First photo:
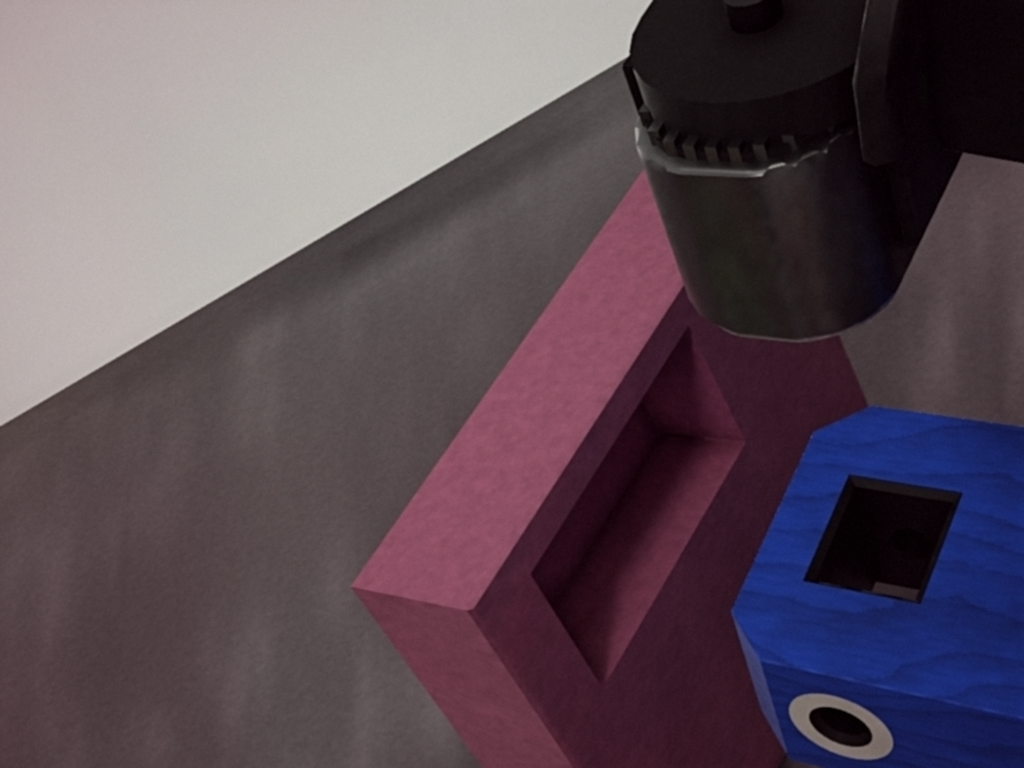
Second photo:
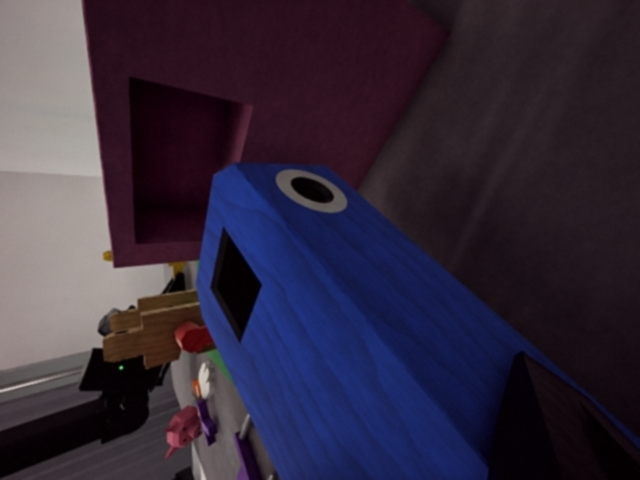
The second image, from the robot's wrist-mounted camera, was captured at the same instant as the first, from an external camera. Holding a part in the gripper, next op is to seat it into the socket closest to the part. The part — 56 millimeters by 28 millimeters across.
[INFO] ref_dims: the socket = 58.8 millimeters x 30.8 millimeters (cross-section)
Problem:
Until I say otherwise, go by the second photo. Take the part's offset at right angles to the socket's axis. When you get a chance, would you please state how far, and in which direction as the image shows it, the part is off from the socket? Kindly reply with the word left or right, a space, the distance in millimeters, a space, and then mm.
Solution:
right 12.4 mm
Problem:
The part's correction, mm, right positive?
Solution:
-12.4 mm
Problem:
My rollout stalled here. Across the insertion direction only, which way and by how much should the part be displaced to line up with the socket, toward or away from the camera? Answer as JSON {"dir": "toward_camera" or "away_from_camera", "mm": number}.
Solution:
{"dir": "toward_camera", "mm": 5.0}
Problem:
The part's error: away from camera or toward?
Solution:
Away from the camera.
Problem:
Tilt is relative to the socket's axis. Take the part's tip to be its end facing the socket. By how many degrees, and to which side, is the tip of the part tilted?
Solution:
10° to the left
